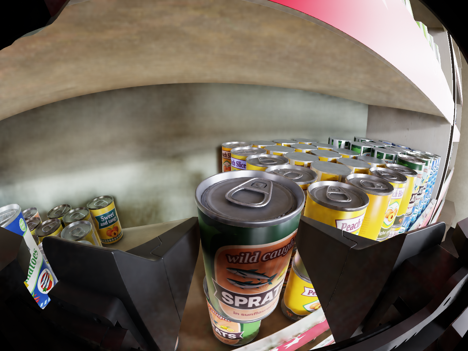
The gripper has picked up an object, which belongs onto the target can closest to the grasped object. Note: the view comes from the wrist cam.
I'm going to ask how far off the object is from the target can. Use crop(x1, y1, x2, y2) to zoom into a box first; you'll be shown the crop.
crop(100, 91, 360, 351)
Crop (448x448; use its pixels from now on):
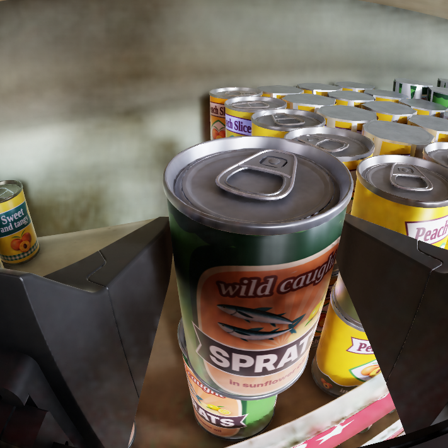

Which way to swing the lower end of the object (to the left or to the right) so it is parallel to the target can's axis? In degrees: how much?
right, 1°

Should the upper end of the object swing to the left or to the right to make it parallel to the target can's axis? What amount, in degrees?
left, 1°

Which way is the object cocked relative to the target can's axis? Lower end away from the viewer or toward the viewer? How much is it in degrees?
away, 3°

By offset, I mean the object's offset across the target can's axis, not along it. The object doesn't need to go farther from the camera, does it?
Yes, it does.

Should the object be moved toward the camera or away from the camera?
away from the camera
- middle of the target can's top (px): (234, 328)
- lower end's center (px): (247, 348)
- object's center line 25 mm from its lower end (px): (250, 315)
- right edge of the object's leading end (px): (307, 347)
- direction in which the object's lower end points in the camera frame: [0.00, 0.92, 0.38]
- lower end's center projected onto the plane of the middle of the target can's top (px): (247, 350)
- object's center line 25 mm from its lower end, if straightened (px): (249, 312)
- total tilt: 3°
